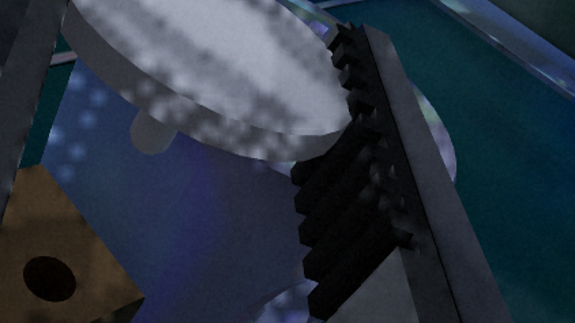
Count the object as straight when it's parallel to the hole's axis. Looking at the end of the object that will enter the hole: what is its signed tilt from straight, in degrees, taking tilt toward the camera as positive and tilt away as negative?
2°
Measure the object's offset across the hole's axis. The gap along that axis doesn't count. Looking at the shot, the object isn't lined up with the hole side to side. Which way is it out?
Right
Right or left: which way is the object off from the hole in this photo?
It's off to the right.
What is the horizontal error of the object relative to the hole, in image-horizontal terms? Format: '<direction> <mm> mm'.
right 2.1 mm
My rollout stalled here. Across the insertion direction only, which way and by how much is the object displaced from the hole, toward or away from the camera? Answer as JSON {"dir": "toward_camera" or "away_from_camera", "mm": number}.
{"dir": "away_from_camera", "mm": 3.0}
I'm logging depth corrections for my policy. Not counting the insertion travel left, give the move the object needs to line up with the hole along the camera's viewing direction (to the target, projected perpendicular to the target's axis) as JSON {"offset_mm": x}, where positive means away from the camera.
{"offset_mm": -3.0}
